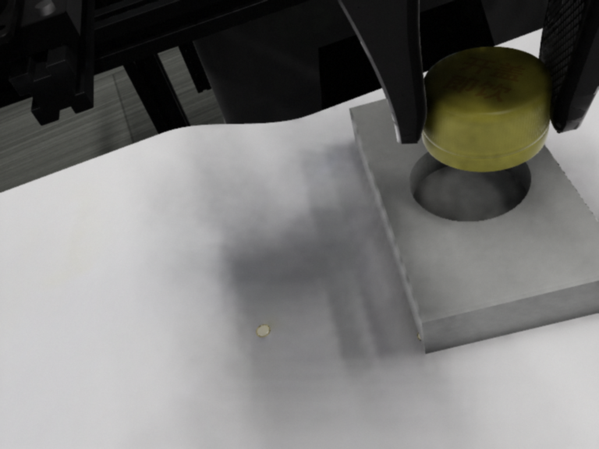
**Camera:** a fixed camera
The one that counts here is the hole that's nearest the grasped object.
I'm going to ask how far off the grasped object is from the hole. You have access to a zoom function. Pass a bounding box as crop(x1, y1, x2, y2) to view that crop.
crop(289, 20, 599, 330)
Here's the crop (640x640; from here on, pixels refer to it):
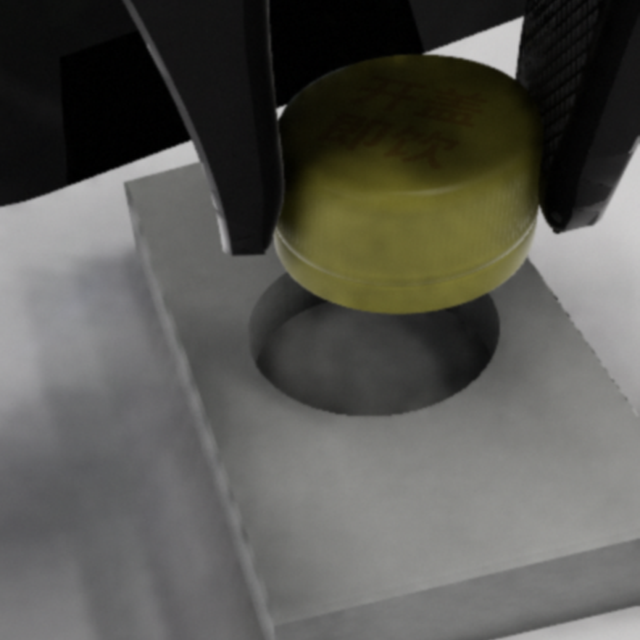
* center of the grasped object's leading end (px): (400, 230)
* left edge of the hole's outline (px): (247, 328)
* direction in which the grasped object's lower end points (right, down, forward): [0.20, 0.67, 0.71]
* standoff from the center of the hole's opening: 21.1 mm
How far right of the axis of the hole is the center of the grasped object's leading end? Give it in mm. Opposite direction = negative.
3.9
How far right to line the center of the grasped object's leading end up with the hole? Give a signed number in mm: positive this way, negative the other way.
-3.9
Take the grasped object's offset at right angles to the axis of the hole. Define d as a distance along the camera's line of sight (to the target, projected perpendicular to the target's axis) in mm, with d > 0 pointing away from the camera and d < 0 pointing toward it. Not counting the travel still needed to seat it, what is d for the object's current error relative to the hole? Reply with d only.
-4.6
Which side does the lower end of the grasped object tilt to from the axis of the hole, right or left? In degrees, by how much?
1 degree left
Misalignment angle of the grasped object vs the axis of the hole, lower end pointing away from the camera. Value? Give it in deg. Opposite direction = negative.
-1
